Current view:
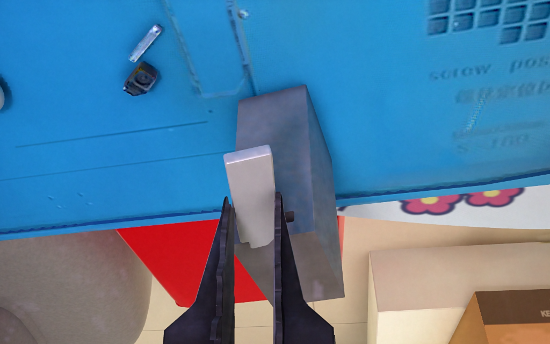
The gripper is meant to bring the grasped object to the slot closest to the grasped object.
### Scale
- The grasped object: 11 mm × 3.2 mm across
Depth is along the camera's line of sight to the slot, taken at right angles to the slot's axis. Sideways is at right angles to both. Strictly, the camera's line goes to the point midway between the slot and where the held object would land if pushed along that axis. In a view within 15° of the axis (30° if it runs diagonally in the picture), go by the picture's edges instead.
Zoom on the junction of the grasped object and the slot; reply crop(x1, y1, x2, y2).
crop(130, 100, 320, 290)
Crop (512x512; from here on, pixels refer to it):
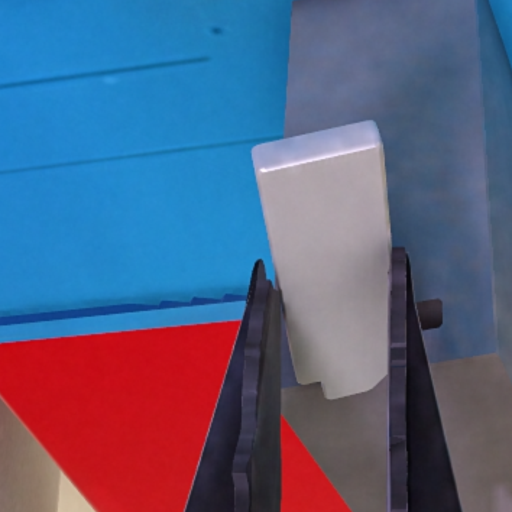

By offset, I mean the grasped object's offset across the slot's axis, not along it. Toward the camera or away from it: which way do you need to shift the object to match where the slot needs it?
Away

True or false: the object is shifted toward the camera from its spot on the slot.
True

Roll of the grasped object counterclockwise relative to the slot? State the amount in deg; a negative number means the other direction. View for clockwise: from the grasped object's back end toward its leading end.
14.1

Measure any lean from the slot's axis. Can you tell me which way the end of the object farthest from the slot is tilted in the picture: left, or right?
Right

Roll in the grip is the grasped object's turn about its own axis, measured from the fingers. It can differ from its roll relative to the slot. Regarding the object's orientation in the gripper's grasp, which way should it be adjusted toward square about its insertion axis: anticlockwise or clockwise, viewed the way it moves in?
Clockwise

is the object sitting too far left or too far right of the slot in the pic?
too far left

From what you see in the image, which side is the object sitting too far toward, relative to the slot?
The left
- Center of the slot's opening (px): (391, 321)
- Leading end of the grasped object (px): (351, 383)
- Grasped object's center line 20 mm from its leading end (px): (335, 269)
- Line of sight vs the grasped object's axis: 32.6°
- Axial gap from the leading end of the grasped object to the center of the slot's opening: 3.9 mm
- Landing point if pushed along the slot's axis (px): (363, 401)
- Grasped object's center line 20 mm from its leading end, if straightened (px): (285, 277)
